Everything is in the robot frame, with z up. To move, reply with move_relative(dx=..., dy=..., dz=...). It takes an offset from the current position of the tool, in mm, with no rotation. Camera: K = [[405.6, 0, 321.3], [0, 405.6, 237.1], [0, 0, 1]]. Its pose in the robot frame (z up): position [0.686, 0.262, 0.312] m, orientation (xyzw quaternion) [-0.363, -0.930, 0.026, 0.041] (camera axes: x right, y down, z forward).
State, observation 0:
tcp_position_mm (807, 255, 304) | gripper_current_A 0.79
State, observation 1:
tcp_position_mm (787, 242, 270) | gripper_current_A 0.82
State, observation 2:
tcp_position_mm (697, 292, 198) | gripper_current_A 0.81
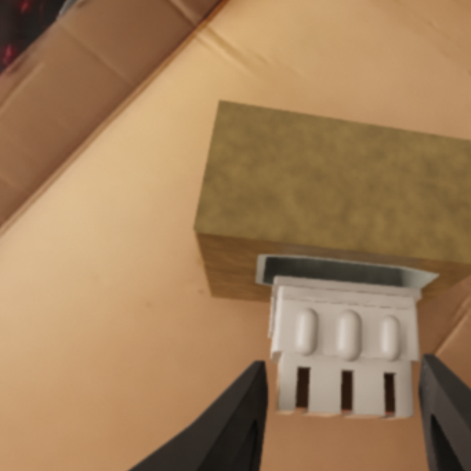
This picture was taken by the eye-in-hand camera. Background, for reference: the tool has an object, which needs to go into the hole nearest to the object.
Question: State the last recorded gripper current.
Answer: 0.81 A
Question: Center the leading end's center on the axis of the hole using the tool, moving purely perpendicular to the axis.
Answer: move_relative(dx=-2, dy=-4, dz=11)
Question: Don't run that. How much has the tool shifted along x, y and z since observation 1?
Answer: (-90, 50, -72)
